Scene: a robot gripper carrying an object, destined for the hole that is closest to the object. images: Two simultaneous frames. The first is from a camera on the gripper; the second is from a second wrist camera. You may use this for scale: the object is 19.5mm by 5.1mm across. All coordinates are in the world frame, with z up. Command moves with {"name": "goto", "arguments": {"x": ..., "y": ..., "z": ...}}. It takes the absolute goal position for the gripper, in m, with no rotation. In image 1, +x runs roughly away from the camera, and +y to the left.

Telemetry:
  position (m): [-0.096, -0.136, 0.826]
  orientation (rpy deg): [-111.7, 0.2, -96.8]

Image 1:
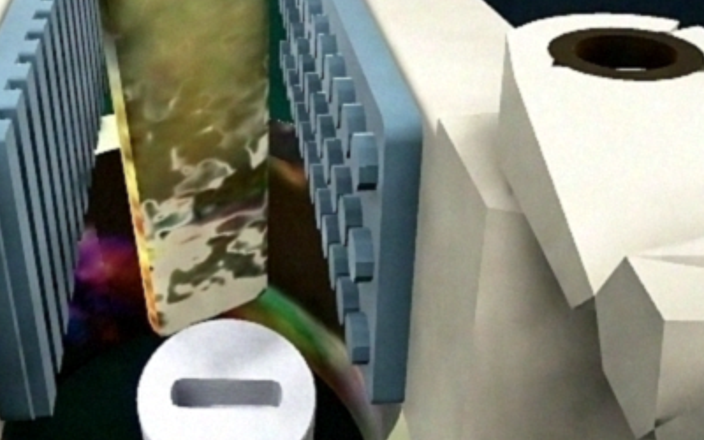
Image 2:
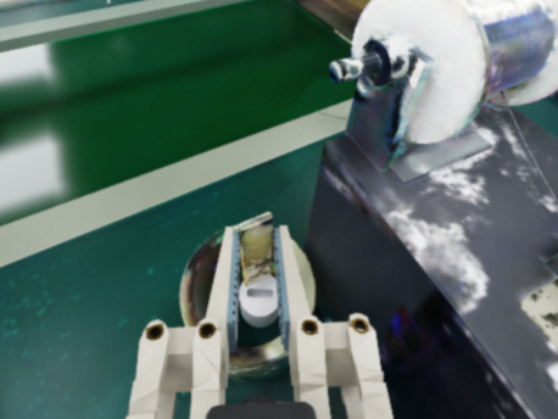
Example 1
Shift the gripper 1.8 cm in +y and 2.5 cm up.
{"name": "goto", "arguments": {"x": -0.096, "y": -0.118, "z": 0.851}}

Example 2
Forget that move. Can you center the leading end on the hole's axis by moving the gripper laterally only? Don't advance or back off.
{"name": "goto", "arguments": {"x": -0.096, "y": -0.138, "z": 0.826}}
